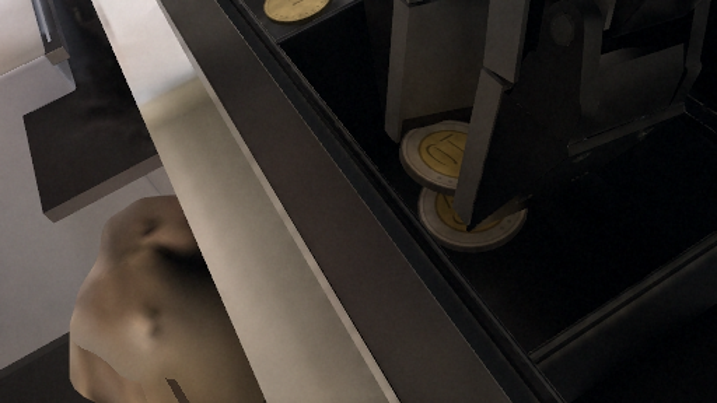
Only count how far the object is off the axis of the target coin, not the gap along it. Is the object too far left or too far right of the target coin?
left
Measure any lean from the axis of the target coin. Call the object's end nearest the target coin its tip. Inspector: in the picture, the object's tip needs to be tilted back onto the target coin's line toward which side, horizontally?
Right
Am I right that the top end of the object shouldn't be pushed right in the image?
Yes
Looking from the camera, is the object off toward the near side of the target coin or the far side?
Far side
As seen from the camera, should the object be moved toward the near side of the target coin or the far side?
near
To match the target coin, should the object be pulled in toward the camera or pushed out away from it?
Pulled in
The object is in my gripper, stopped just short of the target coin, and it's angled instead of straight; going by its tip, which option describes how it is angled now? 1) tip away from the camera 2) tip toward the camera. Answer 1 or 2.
2
